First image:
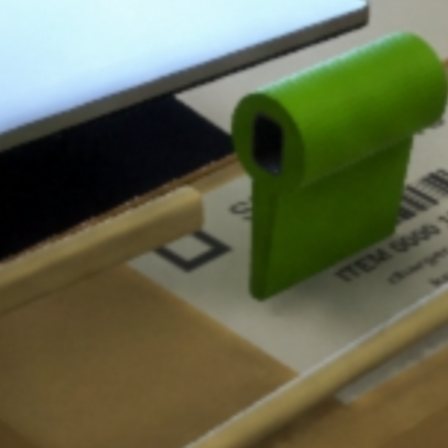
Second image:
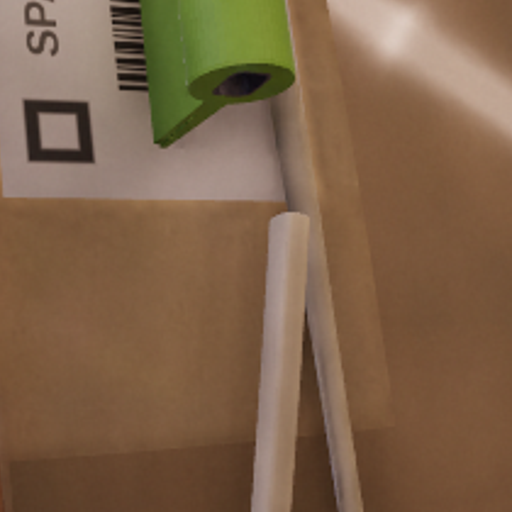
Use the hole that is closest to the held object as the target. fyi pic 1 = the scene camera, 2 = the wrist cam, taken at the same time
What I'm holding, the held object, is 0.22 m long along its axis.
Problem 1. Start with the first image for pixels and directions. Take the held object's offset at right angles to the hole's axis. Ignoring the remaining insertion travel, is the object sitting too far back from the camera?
No.
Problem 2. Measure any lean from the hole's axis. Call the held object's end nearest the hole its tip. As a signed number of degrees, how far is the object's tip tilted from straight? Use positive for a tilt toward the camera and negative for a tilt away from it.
+10.1°
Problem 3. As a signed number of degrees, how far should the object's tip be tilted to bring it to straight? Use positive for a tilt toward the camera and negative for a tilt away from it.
-10.1°
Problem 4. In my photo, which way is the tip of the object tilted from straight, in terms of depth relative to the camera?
Toward the camera
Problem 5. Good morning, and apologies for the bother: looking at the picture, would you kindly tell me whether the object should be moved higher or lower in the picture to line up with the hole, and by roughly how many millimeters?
Higher, by 3.5 mm
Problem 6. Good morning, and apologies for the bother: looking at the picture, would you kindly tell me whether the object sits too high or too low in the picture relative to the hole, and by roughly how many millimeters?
Too low, by 3.5 mm
